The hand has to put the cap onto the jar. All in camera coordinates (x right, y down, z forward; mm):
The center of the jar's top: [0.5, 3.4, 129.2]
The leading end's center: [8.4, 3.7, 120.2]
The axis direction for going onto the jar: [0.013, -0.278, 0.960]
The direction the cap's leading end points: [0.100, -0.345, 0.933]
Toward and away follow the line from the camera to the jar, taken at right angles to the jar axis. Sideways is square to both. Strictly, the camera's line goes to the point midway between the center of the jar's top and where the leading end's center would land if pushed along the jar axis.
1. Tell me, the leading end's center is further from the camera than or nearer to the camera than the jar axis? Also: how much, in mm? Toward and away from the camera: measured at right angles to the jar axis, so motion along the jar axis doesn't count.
2 mm nearer

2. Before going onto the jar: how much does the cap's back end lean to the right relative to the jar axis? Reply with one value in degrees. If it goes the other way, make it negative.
-5

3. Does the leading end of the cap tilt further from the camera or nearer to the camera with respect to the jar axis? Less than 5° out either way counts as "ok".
ok

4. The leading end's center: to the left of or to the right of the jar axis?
right
